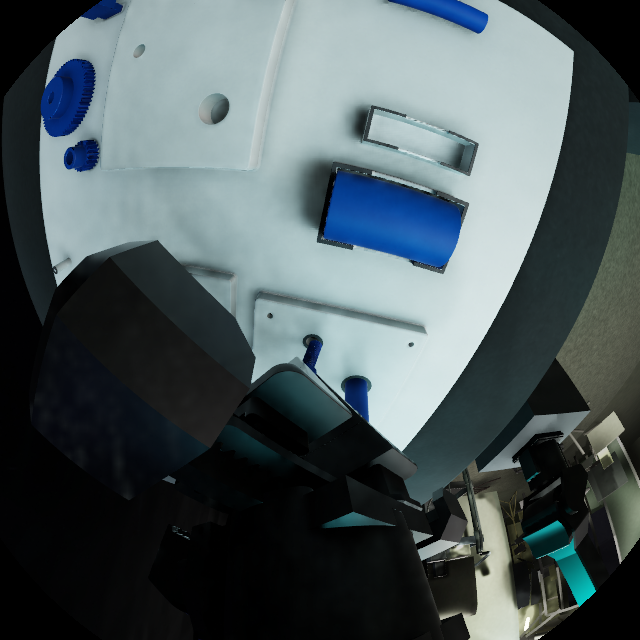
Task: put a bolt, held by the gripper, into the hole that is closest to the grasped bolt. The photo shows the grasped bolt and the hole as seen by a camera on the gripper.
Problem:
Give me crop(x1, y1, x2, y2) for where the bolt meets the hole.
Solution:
crop(250, 320, 350, 420)
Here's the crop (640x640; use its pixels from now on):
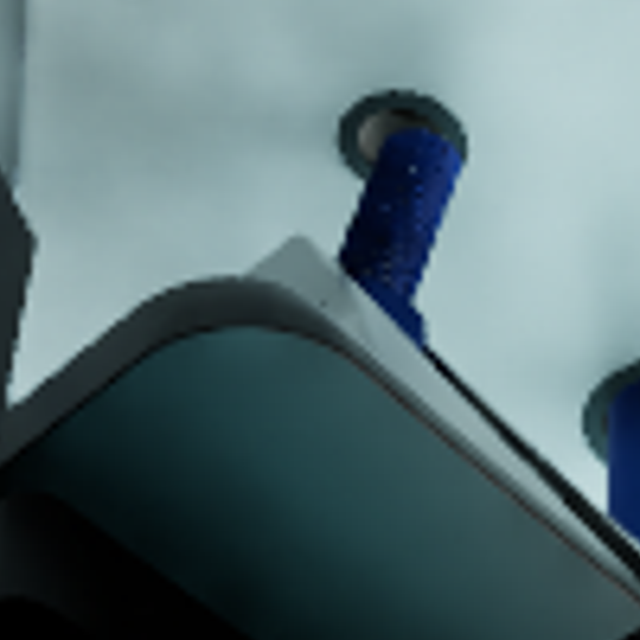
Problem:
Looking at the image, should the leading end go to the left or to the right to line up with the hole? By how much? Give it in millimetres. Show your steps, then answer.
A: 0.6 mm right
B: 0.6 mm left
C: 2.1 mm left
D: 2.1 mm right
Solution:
Leading end at [421, 156], hole at [402, 144]
Gap along the axis ≈ 2.8 mm
Pushed straight in, it lands at [424, 139]
Its miss has a component of 21.1 px to the right
Scale that way ≈ 10.12 px/mm
Offset = 21.1 / 10.12 = 2.1 mm
Answer: C
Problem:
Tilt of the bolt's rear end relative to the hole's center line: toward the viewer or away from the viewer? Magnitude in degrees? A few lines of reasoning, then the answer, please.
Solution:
If it were straight, the bolt would be seen about 39° from end-on
It's seen about 49° from end-on
Its rear end leans 49 - 39 = 10° away from the viewer, so its leading end points toward the viewer
Answer: away, 10°
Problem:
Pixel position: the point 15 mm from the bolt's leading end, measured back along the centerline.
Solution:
[377, 272]
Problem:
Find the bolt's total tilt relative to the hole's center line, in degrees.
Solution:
13°
